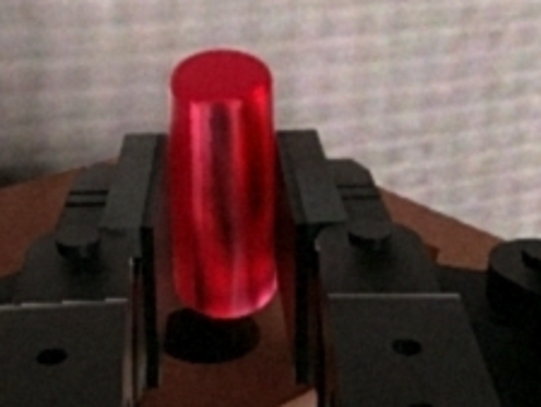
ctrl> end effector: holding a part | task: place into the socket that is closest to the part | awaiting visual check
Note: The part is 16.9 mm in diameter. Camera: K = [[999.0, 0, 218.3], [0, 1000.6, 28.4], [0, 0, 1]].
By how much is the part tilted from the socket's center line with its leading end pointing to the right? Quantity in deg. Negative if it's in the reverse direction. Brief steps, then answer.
Leading end at (225, 280)
30 mm back along its center line: (222, 134)
If it were straight, that would be at (225, 109)
The difference has a component of 4.0 px to the left
At about 6.42 px/mm, that's 4.0 / 6.42 = 0.6 mm
Its tail end leans asin(0.6 / 30) = 1° that way, so its leading end points to the right
Final answer: 1
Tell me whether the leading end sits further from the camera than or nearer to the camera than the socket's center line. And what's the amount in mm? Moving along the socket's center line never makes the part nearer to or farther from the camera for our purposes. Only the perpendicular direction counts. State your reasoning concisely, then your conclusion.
Leading end at (225, 280), socket at (207, 333)
Gap along the axis ≈ 8.6 mm
Pushed straight in, it lands at (225, 326)
Its miss has a component of 7.0 px further from the camera
Scale that way ≈ 3.21 px/mm
Offset = 7.0 / 3.21 = 2.2 mm
Final answer: 2.2 mm further
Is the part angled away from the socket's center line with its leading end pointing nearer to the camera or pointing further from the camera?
Further
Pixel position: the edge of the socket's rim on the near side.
(206, 364)
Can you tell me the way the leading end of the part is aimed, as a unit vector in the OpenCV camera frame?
[0.02, 0.86, 0.51]
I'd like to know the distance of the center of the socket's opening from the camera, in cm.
17.4 cm
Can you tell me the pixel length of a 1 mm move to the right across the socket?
6.0
